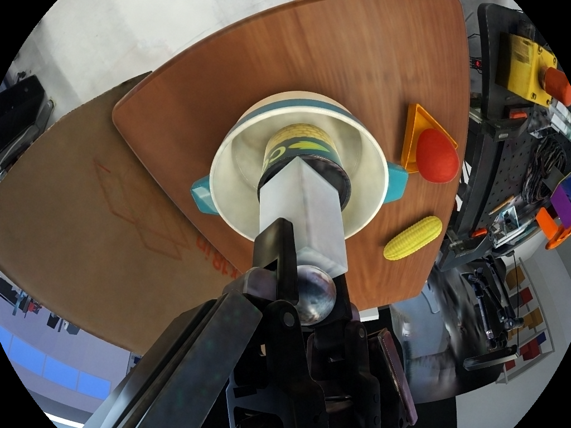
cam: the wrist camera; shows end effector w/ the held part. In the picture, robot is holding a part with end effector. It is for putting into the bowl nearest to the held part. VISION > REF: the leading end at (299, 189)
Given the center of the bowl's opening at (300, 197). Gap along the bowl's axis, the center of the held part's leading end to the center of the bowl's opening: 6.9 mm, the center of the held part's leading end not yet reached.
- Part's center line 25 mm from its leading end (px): (301, 219)
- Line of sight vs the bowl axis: 41.2 deg
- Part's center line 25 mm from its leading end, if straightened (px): (301, 219)
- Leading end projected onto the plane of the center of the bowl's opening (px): (299, 182)
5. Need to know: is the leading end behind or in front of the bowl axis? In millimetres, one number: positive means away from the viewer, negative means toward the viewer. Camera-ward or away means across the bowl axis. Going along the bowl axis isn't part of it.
-13.0
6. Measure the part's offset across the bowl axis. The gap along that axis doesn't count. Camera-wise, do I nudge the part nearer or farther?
farther
